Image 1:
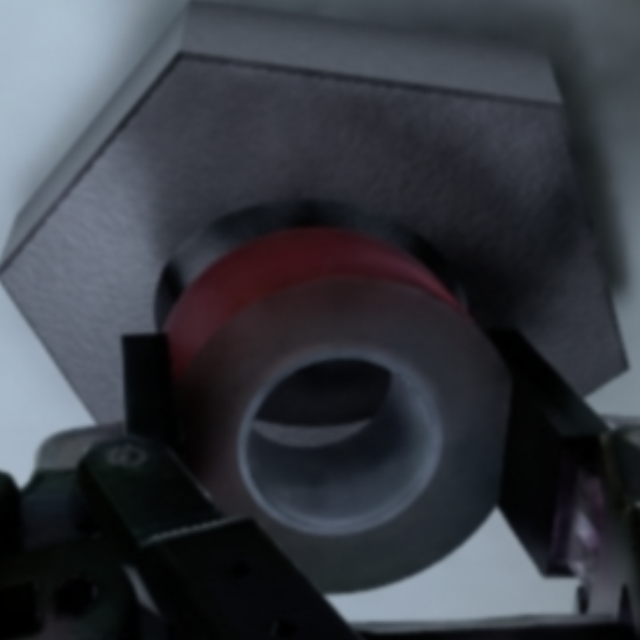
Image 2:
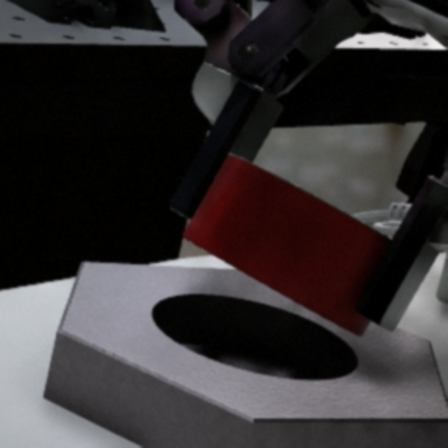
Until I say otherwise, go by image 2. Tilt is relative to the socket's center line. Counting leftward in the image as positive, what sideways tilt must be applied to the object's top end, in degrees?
15°

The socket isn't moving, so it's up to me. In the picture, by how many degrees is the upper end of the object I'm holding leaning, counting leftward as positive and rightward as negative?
-15°

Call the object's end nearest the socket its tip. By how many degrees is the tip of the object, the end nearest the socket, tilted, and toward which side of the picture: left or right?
15° to the left

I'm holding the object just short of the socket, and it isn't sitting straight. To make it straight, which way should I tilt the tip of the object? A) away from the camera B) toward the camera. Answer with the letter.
A

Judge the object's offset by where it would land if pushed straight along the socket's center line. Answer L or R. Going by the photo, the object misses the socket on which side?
R
